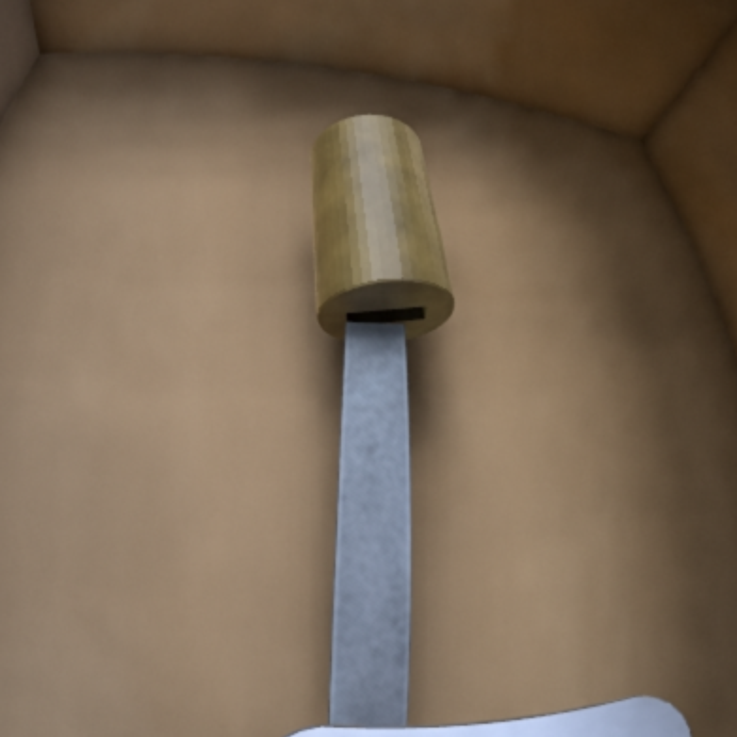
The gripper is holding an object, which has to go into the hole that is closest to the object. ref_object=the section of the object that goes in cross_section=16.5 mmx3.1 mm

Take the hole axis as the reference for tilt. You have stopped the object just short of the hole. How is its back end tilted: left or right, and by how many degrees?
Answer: Left, 5°
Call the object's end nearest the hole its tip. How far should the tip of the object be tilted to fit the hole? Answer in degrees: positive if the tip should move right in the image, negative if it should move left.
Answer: -5°
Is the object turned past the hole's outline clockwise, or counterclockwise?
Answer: clockwise
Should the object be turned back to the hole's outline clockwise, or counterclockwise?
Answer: counterclockwise
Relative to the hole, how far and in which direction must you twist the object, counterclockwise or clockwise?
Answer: Twist it 5° counterclockwise.
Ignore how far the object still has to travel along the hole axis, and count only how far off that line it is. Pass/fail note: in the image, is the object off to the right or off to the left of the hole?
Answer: Off to the left
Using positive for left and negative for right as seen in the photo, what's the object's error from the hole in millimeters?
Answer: +3.2 mm
